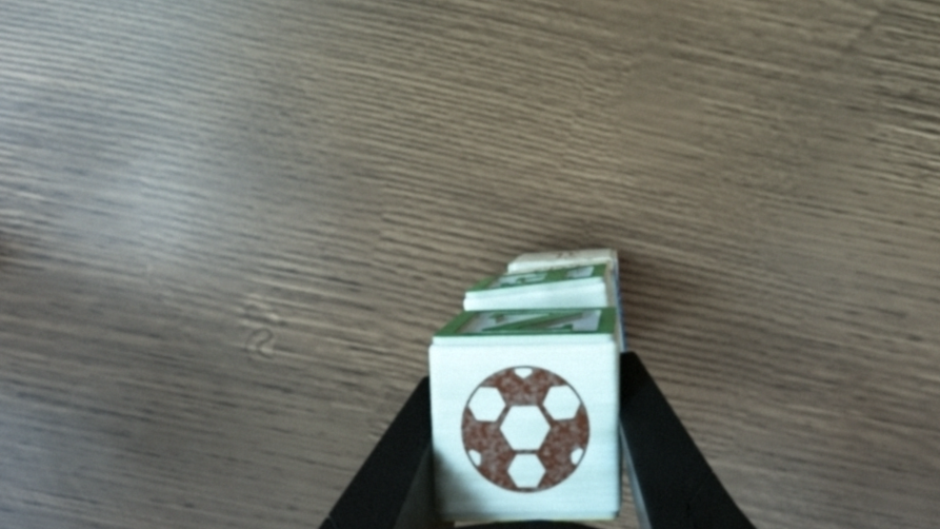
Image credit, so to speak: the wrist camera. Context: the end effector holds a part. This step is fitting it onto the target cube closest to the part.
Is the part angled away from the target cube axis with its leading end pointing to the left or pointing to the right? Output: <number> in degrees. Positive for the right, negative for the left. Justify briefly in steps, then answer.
Leading end at (543, 385)
20 mm back along its center line: (531, 413)
If it were straight, that would be at (534, 413)
The difference has a component of 2.4 px to the left
At about 5.98 px/mm, that's 2.4 / 5.98 = 0.4 mm
Its rear end leans asin(0.4 / 20) = 1° that way, so its leading end points to the right
So: 1

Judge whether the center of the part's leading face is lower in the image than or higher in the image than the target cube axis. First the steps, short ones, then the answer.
Leading end at (543, 385), target cube at (543, 356)
Gap along the axis ≈ 14.0 mm
Pushed straight on, it lands at (548, 370)
Its miss has a component of 13.7 px toward the bottom of the picture
Scale that way ≈ 4.86 px/mm
Offset = 13.7 / 4.86 = 2.8 mm
So: Lower

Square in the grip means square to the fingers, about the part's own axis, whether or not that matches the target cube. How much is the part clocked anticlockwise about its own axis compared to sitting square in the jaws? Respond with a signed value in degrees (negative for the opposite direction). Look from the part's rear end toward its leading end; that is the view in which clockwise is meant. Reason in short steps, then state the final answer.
Across its leading end, its midline runs from (465, 387) to (621, 384)
Square in the fingers, that would run from (466, 394) to (620, 376)
So it's rolled about 6° clockwise
So: -6

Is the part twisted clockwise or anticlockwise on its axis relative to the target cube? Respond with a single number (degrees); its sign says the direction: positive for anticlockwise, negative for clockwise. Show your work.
Across its leading end, its midline runs from (465, 387) to (621, 384)
Matched to the target cube, that would run from (465, 394) to (621, 376)
So it's rolled about 5° clockwise
So: -5
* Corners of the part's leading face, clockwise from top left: (462, 309), (619, 306), (623, 461), (468, 463)
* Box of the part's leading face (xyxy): [462, 306, 623, 463]
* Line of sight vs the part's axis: 14 degrees
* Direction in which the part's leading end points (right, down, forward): [0.04, -0.06, 1.00]
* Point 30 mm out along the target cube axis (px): (529, 390)
